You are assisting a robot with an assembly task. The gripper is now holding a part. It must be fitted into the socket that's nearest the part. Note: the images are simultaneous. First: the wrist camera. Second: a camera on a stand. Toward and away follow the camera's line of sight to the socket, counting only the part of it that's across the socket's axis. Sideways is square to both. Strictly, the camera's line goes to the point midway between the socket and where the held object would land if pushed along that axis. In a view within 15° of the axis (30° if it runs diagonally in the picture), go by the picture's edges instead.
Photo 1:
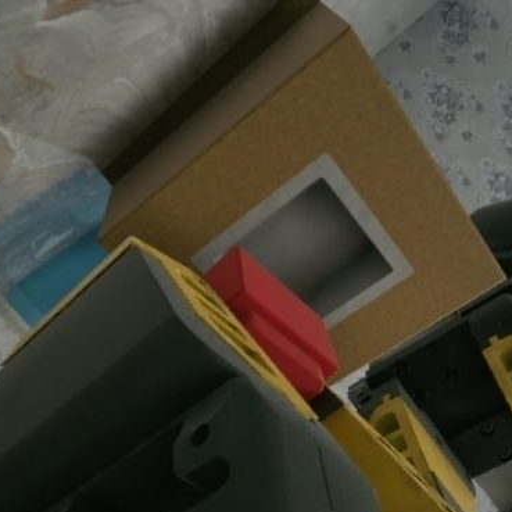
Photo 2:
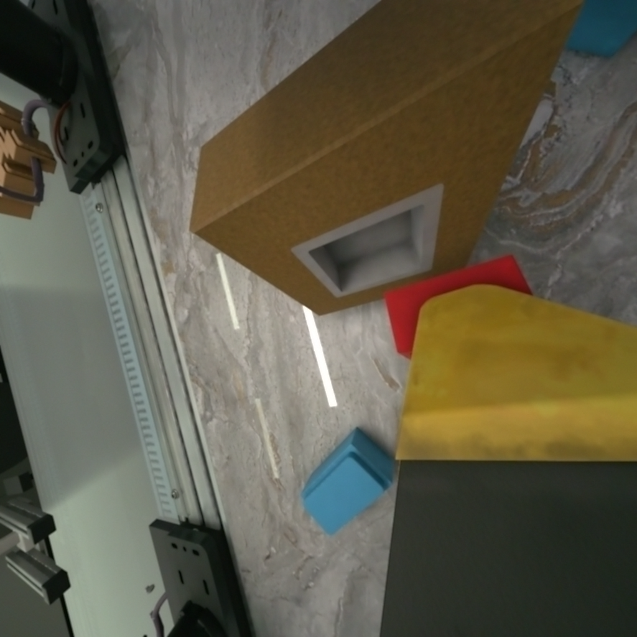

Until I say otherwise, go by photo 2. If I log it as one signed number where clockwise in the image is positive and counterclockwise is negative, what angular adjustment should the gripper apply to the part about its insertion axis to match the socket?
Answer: 5°
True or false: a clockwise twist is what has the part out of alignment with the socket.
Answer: False
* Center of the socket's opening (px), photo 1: [304, 265]
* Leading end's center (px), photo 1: [236, 324]
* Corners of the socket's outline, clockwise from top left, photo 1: [211, 260], [322, 175], [394, 270], [290, 339]
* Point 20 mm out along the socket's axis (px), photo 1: [317, 307]
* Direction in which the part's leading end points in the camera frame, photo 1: [-0.09, -0.59, 0.80]
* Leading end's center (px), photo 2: [439, 295]
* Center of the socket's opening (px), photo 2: [370, 260]
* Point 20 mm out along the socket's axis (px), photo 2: [382, 309]
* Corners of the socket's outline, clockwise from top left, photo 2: [307, 251], [424, 203], [421, 268], [341, 292]
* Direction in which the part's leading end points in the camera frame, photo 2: [-0.09, -0.94, 0.34]
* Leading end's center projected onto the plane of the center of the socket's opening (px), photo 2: [425, 253]
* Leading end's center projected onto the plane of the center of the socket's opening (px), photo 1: [232, 287]
